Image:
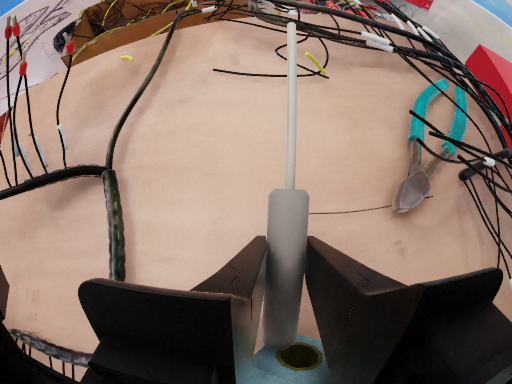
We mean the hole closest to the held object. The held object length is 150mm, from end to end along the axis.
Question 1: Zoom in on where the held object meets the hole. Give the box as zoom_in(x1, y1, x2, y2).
zoom_in(210, 204, 390, 384)
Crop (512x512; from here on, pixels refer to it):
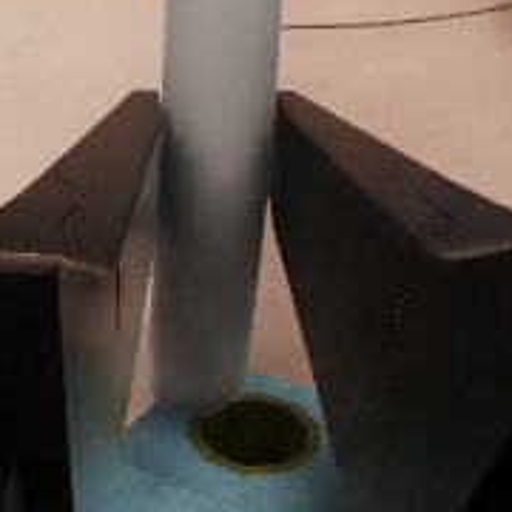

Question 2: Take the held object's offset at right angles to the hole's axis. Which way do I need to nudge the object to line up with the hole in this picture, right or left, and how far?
Right, 10.5 mm

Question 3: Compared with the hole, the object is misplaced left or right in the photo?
Left
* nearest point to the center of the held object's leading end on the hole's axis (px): (254, 429)
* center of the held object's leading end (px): (195, 394)

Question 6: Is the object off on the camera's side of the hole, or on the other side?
the other side

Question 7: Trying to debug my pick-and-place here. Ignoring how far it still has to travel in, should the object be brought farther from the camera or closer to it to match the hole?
Closer

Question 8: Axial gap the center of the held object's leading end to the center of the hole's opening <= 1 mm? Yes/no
yes

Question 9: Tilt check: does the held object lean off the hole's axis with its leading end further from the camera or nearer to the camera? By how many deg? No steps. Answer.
1° further

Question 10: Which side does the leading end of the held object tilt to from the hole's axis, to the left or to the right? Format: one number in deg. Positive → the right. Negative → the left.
1
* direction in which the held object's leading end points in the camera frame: [-0.04, 1.00, 0.05]
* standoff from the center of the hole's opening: 0.4 mm
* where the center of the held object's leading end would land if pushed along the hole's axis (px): (194, 396)
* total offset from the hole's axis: 13.2 mm
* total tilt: 1°
